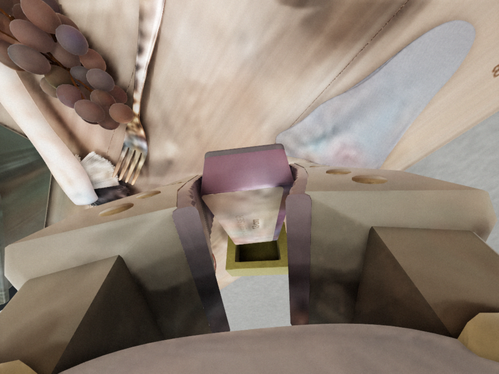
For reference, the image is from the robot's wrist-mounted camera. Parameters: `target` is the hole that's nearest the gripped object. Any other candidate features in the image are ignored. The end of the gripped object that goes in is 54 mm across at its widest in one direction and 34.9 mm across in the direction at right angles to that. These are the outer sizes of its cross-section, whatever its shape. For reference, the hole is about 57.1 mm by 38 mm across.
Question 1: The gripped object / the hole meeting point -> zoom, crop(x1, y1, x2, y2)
crop(140, 110, 360, 330)
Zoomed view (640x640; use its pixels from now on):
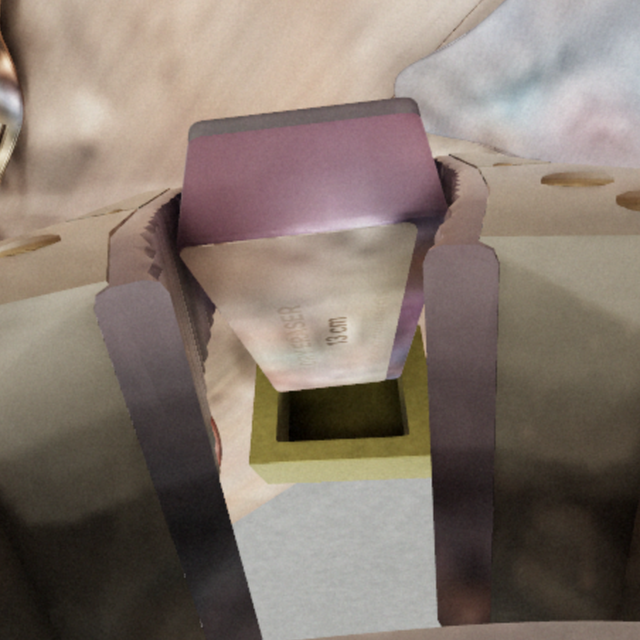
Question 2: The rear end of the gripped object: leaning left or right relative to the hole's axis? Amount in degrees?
1 degree right
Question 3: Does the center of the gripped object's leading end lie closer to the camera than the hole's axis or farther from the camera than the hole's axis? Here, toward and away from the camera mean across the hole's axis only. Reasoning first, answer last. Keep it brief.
Leading end at [334, 346], hole at [340, 394]
Gap along the axis ≈ 14.4 mm
Pushed straight in, it lands at [336, 359]
Its miss has a component of 34.1 px farther from the camera
Scale that way ≈ 2.12 px/mm
Offset = 34.1 / 2.12 = 16.1 mm
So: Farther
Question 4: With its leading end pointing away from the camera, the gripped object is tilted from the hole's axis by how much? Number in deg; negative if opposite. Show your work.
Leading end at [334, 346]
50 mm back along its center line: [328, 304]
If it were straight, that would be at [322, 287]
The difference has a component of 17.2 px closer to the camera
At about 2.39 px/mm, that's 17.2 / 2.39 = 7.2 mm
Its rear end leans asin(7.2 / 50) = 8° that way, so its leading end points farther from the camera
So: +8
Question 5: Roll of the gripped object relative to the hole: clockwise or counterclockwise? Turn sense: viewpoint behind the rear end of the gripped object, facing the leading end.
Counterclockwise
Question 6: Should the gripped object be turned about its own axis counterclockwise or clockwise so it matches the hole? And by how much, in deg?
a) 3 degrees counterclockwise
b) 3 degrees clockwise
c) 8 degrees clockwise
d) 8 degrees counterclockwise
b
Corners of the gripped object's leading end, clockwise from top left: [276, 316], [385, 304], [398, 379], [278, 392]
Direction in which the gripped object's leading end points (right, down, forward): [0.07, 0.53, 0.84]
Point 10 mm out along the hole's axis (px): [338, 386]
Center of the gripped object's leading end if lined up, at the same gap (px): [337, 382]
